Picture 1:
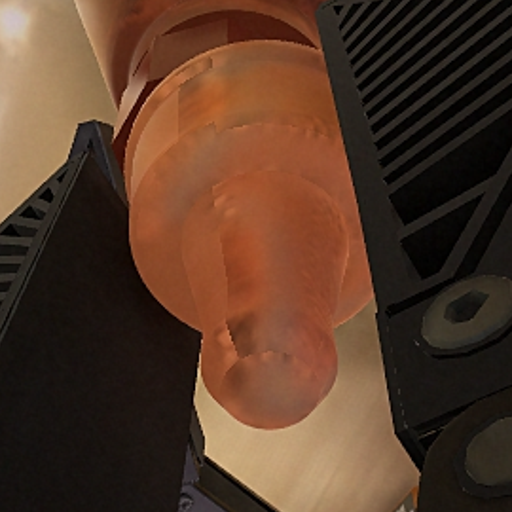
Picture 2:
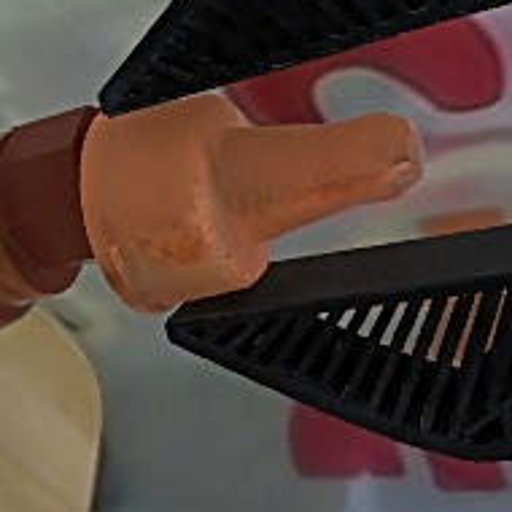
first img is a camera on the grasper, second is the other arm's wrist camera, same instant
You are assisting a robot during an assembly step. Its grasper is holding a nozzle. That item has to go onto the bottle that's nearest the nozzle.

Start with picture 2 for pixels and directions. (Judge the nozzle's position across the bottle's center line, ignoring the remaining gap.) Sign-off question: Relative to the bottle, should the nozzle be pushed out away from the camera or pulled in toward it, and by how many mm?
Out away from the camera, 2 mm

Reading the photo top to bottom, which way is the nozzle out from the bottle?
Toward the bottom

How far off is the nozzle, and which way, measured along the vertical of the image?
5 mm toward the bottom
